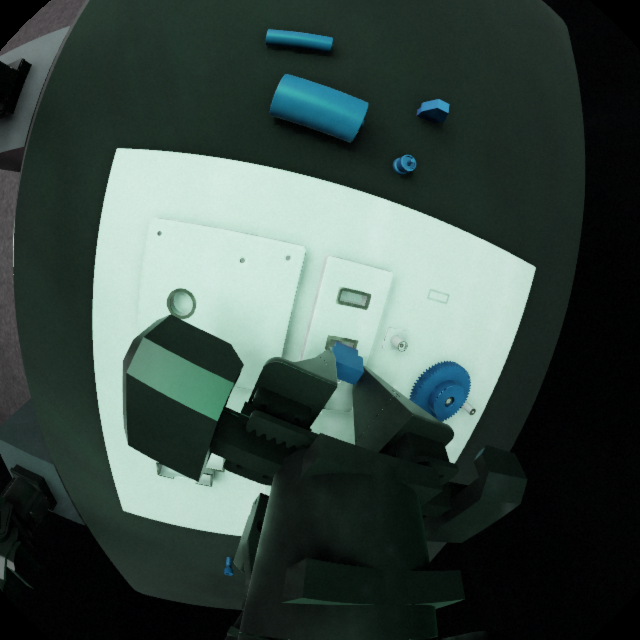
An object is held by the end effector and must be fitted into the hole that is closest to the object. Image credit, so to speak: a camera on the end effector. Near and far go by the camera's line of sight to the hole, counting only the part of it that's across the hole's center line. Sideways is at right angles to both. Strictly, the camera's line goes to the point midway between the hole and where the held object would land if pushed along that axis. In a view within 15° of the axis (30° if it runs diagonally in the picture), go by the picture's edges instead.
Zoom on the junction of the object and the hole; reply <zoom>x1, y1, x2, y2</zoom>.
<zoom>310, 300, 410, 400</zoom>
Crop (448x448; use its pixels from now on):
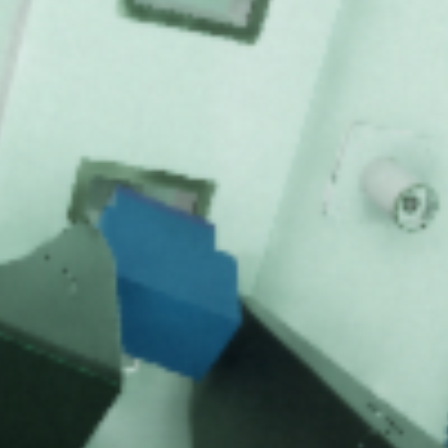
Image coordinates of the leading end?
(156, 223)
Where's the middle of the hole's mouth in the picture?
(137, 212)
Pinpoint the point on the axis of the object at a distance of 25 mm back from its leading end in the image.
(153, 320)
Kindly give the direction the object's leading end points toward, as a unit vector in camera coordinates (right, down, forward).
[0.09, -0.44, 0.89]
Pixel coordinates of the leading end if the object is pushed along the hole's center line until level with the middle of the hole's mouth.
(138, 195)
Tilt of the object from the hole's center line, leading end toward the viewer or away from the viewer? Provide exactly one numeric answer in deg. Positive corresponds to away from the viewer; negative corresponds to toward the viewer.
-1
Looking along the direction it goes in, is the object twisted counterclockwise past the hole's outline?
No.
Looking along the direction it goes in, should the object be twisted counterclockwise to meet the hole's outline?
Yes.
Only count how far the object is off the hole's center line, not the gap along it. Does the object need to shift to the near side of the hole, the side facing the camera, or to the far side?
far
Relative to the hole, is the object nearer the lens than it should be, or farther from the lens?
Nearer
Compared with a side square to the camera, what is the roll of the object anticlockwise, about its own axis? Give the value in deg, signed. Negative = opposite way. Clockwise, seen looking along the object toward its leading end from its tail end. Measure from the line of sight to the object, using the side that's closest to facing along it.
-24
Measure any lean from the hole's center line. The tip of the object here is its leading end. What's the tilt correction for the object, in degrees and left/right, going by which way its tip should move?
17° left
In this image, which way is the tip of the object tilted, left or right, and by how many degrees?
Right, 17 degrees
